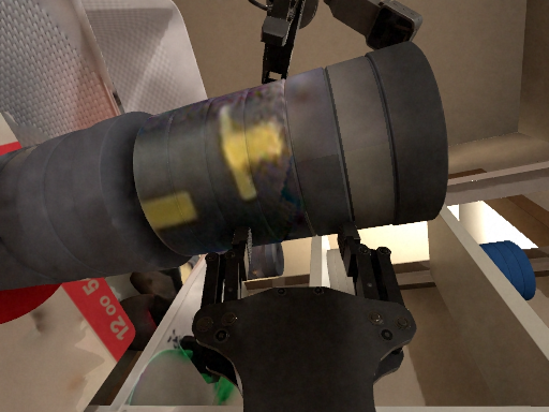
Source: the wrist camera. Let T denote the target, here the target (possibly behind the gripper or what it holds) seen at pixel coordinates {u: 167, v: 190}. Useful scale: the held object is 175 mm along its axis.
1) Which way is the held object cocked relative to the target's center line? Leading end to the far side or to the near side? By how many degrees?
1 deg to the near side
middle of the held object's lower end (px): (183, 186)
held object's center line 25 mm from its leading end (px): (211, 179)
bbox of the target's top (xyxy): [101, 111, 206, 268]
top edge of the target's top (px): (145, 111)
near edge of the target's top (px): (106, 203)
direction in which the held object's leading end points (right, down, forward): [-0.96, 0.18, 0.23]
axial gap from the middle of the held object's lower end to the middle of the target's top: 15.0 mm
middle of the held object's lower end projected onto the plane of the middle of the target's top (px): (167, 189)
